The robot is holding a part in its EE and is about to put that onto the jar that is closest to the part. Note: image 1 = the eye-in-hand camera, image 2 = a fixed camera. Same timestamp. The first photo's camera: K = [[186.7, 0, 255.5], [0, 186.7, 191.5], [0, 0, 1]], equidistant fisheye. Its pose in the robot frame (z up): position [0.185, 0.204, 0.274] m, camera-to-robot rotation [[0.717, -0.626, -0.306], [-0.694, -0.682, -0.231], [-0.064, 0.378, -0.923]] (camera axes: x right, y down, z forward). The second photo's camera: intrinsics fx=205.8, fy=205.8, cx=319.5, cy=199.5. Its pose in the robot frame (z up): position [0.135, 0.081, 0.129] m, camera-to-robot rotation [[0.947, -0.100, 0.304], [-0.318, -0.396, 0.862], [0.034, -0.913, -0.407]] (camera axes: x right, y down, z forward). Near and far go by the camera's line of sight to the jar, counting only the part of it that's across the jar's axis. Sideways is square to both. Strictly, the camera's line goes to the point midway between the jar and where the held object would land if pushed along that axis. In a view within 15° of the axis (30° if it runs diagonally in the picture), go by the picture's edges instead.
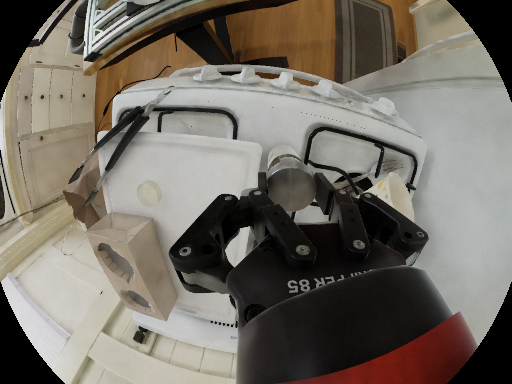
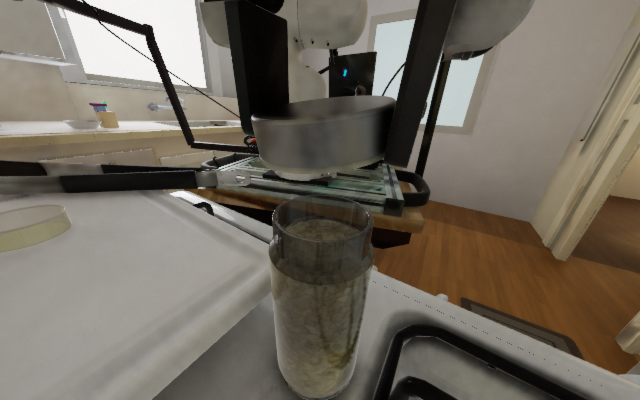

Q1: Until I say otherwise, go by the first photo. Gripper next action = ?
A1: Tilt the part's rear end 7 degrees right and 8 degrees toward the camera, pivoting on its leading end. Move the part 2.3 mm away from the camera. Then push it straight on.
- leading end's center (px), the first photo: x=290, y=183
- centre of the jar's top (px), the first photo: x=288, y=177
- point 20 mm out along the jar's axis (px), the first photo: x=290, y=183
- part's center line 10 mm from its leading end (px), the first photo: x=290, y=189
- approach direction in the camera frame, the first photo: [0.06, -0.38, 0.92]
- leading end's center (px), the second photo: x=325, y=147
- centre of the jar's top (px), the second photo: x=322, y=213
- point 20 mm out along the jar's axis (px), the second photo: x=325, y=162
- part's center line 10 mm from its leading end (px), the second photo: x=322, y=117
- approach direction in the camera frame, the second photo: [-0.03, 0.91, 0.41]
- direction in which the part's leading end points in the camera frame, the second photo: [0.10, 0.85, 0.52]
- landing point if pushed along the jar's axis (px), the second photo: x=322, y=210
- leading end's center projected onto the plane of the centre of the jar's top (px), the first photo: x=287, y=175
